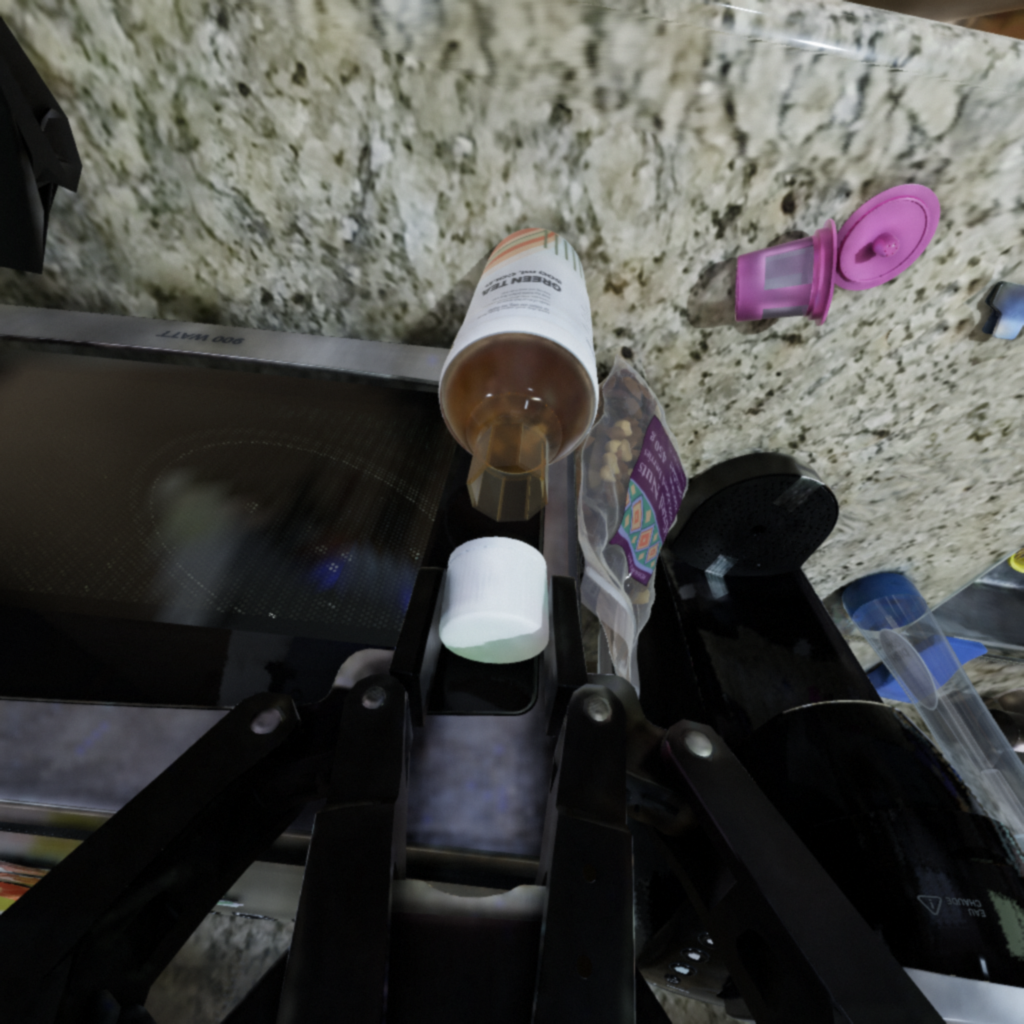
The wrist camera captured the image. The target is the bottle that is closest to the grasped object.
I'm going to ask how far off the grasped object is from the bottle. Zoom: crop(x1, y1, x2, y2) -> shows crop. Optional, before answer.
crop(340, 400, 670, 730)
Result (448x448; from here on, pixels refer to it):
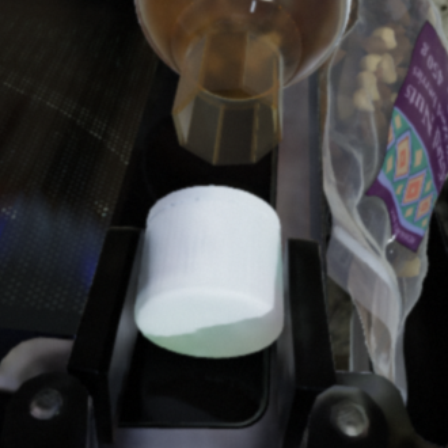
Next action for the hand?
Tilt the grasped object's back end 5 degrees nearer to the camera, pivoting on its leading end. Shift the grasped object 15.8 mm nearer to the camera. Then guide it straight on.
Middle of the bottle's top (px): (227, 127)
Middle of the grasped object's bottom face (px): (213, 226)
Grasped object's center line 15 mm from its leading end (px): (208, 286)
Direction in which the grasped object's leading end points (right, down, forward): [0.05, -0.75, 0.66]
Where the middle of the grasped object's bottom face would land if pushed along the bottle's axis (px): (220, 175)
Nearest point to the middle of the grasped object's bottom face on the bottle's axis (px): (221, 179)
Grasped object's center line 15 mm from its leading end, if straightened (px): (206, 283)
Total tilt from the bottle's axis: 5 degrees
